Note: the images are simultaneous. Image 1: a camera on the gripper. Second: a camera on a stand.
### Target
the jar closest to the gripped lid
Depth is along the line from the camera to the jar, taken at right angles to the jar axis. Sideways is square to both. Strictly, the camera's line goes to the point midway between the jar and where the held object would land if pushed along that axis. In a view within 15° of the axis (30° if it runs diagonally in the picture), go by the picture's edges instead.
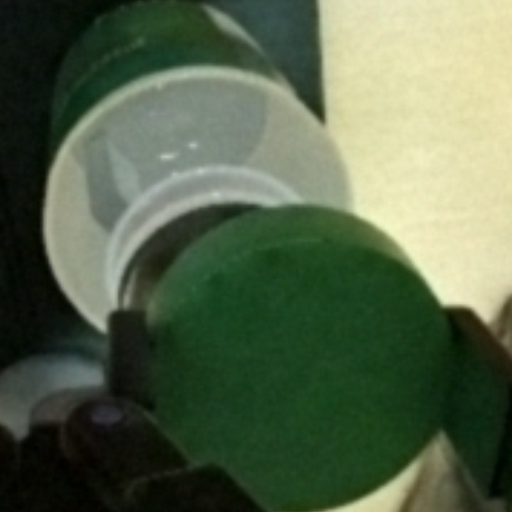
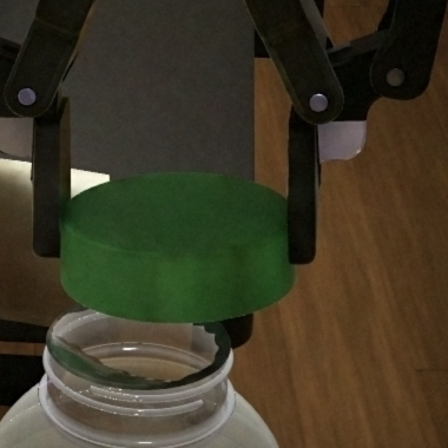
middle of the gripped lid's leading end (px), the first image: (289, 346)
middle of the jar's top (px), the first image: (227, 305)
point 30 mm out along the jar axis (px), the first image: (252, 385)
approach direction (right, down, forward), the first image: [-0.06, -0.52, 0.85]
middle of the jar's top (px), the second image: (137, 338)
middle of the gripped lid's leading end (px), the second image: (177, 276)
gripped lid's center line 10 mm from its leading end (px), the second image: (177, 240)
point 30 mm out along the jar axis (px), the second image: (141, 237)
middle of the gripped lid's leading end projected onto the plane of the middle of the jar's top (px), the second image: (175, 339)
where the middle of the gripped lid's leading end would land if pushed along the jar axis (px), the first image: (270, 299)

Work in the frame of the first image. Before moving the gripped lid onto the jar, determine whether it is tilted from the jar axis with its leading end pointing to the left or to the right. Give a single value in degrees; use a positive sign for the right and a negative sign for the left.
+1

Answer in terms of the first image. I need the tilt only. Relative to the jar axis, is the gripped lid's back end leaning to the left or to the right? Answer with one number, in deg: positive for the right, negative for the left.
-1

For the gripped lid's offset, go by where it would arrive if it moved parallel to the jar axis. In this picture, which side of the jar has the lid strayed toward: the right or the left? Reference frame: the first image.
It has strayed toward the right.

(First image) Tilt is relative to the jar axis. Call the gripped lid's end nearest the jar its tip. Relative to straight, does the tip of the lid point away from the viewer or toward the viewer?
away

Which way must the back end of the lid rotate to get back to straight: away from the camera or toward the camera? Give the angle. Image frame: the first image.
Away from the camera, 7°
